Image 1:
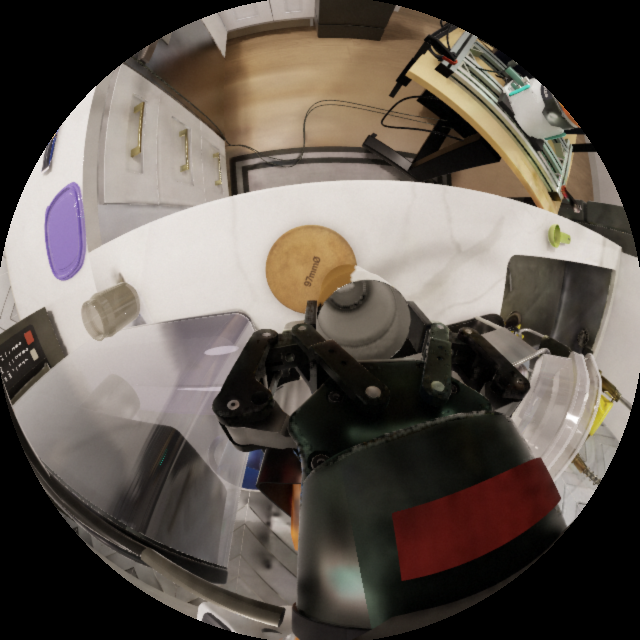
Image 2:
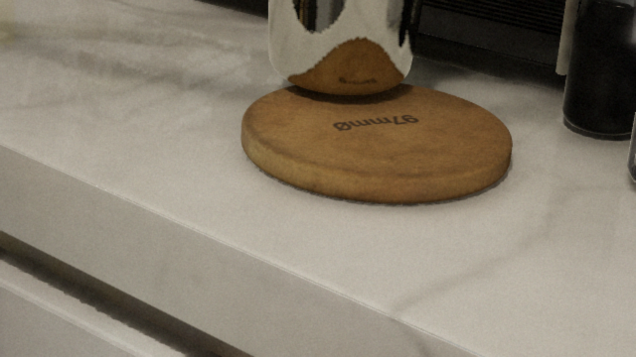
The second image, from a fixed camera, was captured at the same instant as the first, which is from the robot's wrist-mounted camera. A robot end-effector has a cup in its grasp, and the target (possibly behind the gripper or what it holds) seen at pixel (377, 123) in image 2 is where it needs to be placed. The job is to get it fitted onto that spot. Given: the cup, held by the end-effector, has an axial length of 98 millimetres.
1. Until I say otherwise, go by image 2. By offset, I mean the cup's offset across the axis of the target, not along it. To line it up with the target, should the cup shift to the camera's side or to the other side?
the camera's side
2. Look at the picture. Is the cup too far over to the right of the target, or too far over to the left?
left
